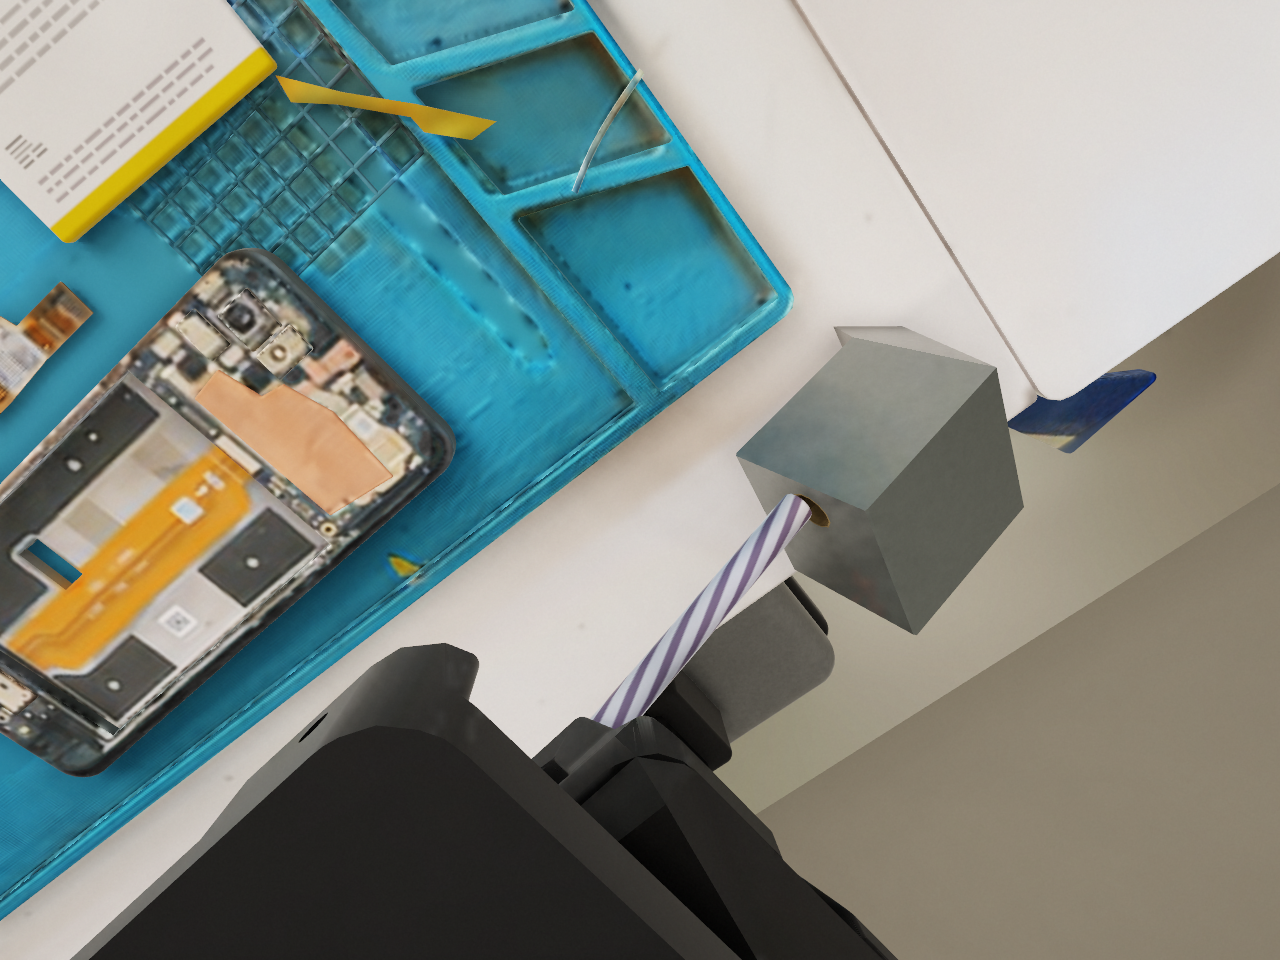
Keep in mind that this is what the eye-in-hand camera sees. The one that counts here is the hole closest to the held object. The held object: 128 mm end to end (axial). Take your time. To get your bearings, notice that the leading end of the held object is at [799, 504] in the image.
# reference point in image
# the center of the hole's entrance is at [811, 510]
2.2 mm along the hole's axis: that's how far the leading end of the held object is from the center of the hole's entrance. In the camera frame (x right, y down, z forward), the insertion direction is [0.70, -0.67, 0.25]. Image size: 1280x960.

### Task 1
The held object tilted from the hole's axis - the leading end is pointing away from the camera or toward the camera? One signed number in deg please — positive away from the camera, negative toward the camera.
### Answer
+2.9

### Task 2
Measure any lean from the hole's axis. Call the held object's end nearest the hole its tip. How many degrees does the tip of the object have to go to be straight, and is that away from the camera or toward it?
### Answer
2.9°, toward the camera

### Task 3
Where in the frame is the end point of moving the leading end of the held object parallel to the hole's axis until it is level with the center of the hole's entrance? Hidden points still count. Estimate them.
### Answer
[805, 498]

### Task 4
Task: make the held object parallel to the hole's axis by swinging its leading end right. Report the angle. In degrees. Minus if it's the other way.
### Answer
+2.4

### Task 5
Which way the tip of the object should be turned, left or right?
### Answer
It should be turned to the right.

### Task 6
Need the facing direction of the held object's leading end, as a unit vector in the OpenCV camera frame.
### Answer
[0.66, -0.68, 0.31]

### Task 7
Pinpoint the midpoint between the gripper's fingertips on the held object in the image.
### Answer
[577, 756]

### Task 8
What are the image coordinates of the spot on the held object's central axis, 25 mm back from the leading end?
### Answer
[730, 584]

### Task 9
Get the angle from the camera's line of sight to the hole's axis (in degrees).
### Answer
68.1°

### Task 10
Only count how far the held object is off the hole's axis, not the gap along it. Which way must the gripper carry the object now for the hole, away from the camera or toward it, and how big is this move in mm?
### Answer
Away from the camera, 3.3 mm.

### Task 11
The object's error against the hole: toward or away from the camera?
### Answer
Toward

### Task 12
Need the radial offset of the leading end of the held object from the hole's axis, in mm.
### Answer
4.4 mm
